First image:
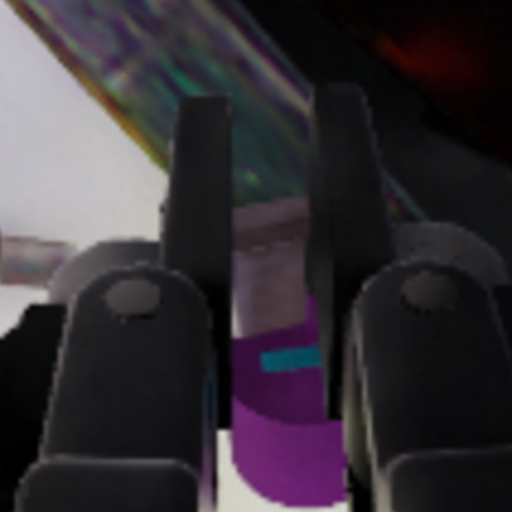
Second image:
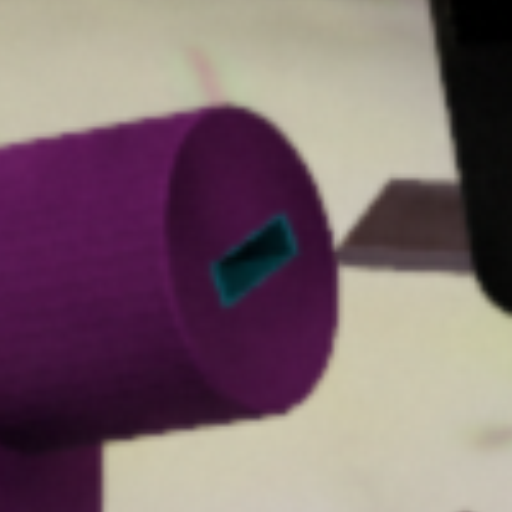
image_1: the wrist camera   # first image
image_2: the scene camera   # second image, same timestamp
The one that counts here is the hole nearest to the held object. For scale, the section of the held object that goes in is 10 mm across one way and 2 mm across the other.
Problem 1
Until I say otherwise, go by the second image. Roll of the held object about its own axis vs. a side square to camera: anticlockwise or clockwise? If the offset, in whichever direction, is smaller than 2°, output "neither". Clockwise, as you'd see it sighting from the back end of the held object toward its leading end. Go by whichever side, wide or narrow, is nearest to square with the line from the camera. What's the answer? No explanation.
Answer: Anticlockwise

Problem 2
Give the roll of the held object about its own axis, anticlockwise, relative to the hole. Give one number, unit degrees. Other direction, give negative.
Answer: 14

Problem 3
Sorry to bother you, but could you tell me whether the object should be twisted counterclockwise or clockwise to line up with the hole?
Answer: Clockwise

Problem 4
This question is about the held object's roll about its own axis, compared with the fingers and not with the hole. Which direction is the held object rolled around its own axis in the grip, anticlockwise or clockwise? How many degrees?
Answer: 19° anticlockwise

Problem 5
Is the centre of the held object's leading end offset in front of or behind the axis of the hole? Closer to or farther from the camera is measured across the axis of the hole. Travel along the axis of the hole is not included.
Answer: Behind

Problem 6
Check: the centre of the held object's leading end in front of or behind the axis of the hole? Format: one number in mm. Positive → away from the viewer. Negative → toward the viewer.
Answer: 4.7
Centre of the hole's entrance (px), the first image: [306, 357]
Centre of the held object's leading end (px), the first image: [270, 328]
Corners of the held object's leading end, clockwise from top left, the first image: [233, 332], [301, 316], [306, 324], [238, 340]
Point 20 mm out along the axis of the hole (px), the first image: [303, 263]
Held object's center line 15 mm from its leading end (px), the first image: [267, 240]
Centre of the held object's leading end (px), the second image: [364, 221]
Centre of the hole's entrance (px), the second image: [254, 259]
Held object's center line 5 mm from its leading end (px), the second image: [419, 224]
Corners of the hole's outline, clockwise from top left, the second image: [215, 265], [280, 216], [293, 253], [228, 303]
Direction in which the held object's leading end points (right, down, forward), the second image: [-0.92, -0.07, 0.38]
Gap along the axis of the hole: 7.7 mm
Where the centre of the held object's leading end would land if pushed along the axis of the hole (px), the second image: [282, 236]
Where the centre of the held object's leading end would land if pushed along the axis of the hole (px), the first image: [272, 362]

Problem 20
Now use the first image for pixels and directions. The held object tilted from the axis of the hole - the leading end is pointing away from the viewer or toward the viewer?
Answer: Toward

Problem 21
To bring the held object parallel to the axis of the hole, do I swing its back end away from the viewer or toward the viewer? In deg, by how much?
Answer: 11° toward
